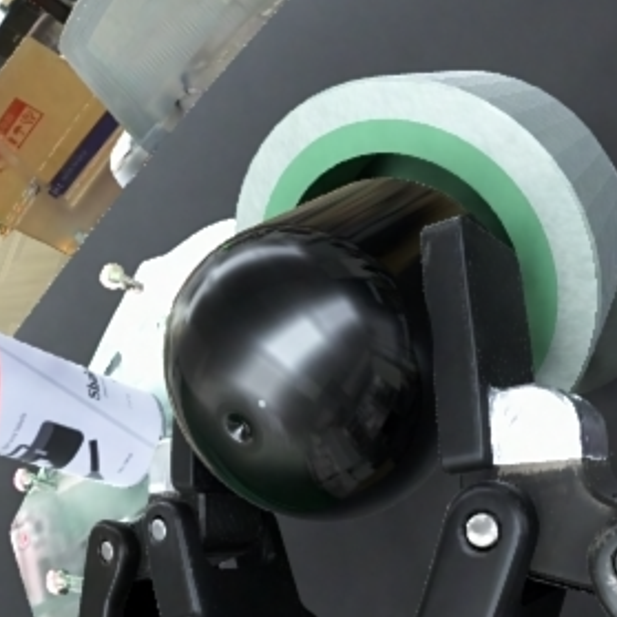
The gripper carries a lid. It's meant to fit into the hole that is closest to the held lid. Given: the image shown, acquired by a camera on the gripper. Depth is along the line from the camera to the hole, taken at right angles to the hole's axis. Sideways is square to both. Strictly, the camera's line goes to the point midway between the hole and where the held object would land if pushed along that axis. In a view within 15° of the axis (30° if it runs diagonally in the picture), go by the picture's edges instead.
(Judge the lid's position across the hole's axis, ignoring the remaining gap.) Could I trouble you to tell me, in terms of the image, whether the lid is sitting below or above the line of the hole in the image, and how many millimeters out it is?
Below, 3 mm
